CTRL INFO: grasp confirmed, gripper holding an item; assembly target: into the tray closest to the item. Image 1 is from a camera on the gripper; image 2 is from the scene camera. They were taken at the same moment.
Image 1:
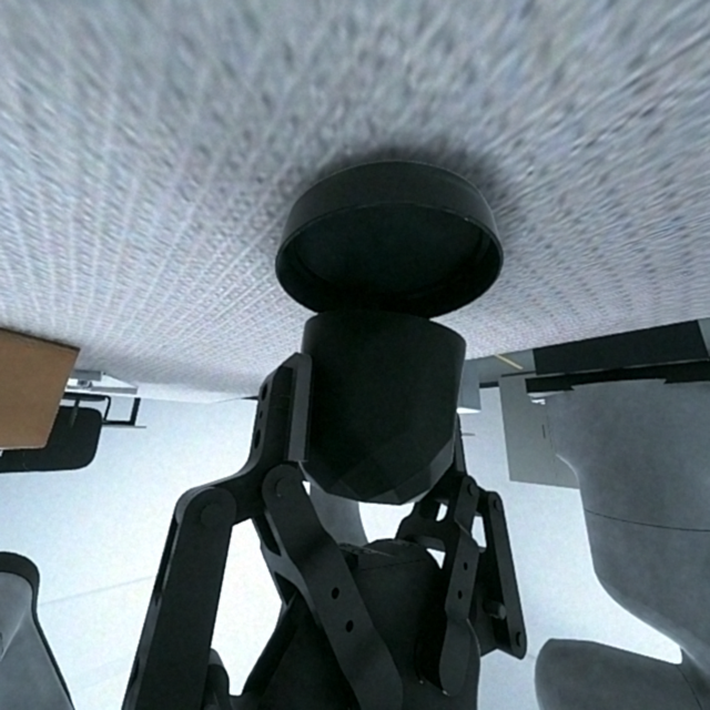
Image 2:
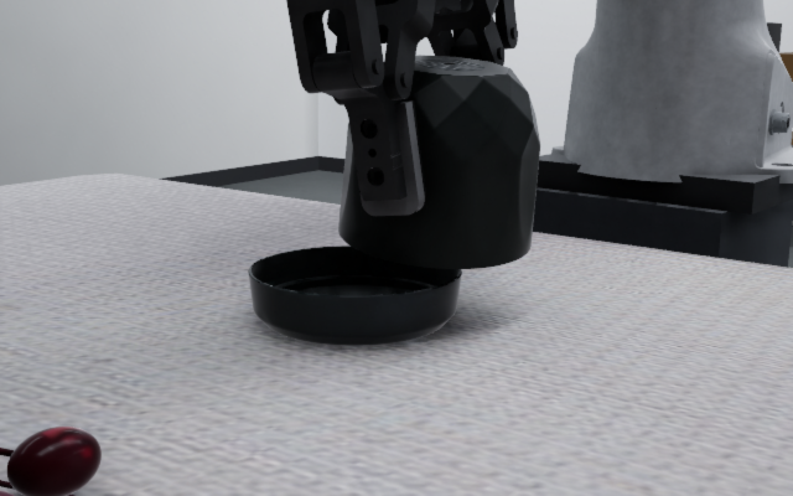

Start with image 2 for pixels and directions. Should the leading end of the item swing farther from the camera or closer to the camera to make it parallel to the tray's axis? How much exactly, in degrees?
closer, 7°
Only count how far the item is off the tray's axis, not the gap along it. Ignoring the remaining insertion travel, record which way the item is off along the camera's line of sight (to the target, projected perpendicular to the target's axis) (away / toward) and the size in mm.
Away, 6.2 mm
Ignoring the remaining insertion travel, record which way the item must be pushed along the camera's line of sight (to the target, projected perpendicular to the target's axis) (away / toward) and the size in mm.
Toward, 6.2 mm
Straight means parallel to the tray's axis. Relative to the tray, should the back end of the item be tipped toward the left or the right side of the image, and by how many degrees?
Toward the left side, 3 degrees
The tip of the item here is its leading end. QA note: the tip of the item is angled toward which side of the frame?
Left
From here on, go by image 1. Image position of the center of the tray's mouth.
(384,284)
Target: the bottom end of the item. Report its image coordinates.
(382,341)
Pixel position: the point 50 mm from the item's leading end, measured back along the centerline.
(367,450)
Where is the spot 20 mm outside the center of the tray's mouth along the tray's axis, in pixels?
(384,334)
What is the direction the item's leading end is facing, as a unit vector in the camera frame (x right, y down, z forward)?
[0.15, -0.96, 0.23]
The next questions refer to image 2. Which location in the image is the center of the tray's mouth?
(355,268)
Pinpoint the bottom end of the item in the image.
(434,235)
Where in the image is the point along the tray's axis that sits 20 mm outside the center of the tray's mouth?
(355,217)
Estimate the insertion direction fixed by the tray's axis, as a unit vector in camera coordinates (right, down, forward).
[-0.01, 0.98, 0.22]
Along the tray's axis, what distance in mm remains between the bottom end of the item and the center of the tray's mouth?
12.2 mm
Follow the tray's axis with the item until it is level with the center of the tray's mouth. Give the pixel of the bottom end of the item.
(433,265)
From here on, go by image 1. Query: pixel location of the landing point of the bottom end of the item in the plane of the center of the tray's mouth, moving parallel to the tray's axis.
(382,317)
